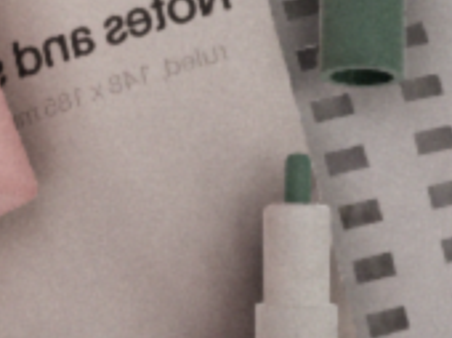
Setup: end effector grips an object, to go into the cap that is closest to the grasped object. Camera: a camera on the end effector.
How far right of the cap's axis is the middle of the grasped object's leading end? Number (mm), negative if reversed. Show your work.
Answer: Leading end at (298, 152), cap at (362, 77)
Gap along the axis ≈ 14.2 mm
Pushed straight in, it lands at (299, 61)
Its miss has a component of 62.5 px left
Scale that way ≈ 6.51 px/mm
Offset = 62.5 / 6.51 = 9.6 mm
Final answer: -9.6
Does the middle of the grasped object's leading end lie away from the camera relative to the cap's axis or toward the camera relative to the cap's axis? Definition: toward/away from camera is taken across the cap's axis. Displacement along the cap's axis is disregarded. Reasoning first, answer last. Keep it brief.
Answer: Leading end at (298, 152), cap at (362, 77)
Gap along the axis ≈ 14.2 mm
Pushed straight in, it lands at (299, 61)
Its miss has a component of 14.7 px toward the camera
Scale that way ≈ 1.69 px/mm
Offset = 14.7 / 1.69 = 8.7 mm
Final answer: toward
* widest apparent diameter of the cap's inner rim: 64 px
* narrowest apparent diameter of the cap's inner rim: 16 px
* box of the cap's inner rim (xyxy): [329, 68, 394, 85]
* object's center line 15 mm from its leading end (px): (296, 251)
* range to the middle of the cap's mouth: 13.5 cm
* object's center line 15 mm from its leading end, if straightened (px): (297, 251)
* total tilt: 4 degrees
